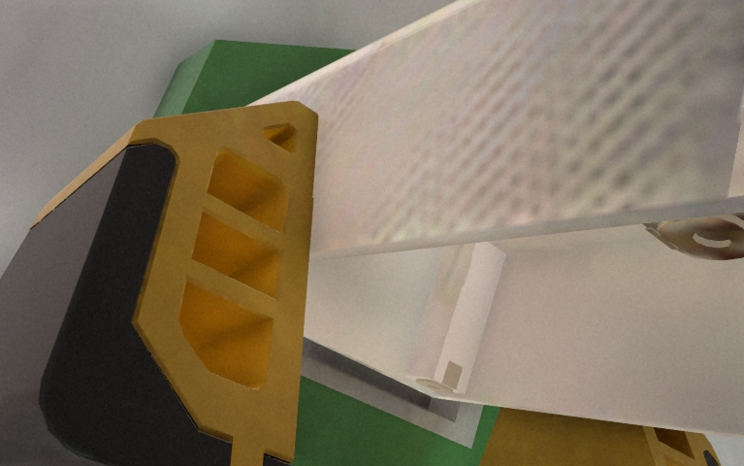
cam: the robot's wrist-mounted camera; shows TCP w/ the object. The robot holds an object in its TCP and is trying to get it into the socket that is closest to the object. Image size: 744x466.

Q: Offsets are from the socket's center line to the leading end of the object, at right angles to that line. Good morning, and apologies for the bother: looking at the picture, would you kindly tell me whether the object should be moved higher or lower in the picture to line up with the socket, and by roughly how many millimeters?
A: Lower, by 7.6 mm
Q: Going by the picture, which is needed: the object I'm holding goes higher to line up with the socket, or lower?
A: lower
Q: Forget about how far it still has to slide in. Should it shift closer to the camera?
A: No
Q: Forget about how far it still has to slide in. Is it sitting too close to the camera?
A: Yes
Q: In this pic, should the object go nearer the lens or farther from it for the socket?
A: Farther
